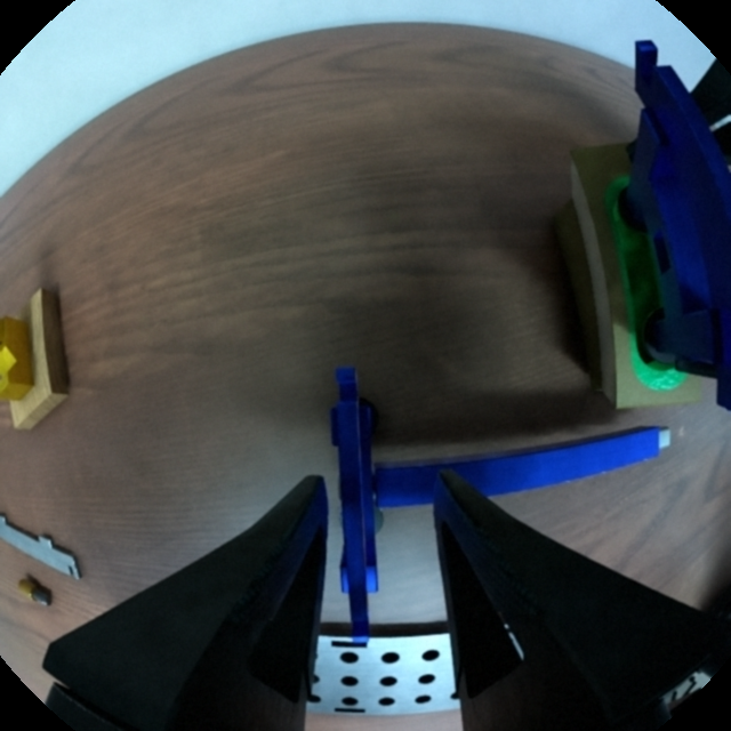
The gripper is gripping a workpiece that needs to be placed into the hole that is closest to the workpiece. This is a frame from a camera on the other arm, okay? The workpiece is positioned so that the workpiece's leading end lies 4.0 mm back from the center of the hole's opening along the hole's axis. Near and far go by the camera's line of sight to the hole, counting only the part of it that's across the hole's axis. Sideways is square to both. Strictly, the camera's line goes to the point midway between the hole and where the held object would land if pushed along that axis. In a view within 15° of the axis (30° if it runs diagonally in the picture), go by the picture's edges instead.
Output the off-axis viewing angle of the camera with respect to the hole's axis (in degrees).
19°

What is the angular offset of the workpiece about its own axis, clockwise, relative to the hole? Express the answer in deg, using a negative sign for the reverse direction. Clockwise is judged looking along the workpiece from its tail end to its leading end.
-1

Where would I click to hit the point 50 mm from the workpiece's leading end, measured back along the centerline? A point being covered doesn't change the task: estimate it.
(691, 236)

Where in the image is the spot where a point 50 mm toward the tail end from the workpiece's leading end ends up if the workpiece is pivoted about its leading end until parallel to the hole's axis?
(697, 235)

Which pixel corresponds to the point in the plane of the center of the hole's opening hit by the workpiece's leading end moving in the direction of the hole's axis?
(653, 272)

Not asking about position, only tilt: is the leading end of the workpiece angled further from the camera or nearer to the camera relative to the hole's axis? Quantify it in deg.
further, 2°

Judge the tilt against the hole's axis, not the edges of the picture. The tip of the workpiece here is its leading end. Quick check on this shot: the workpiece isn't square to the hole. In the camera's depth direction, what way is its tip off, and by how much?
Away from the camera, 2°

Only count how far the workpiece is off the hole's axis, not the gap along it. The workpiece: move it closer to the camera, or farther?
Closer

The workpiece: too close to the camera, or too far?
Too far

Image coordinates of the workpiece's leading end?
(656, 270)

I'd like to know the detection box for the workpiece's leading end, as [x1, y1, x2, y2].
[617, 187, 688, 363]
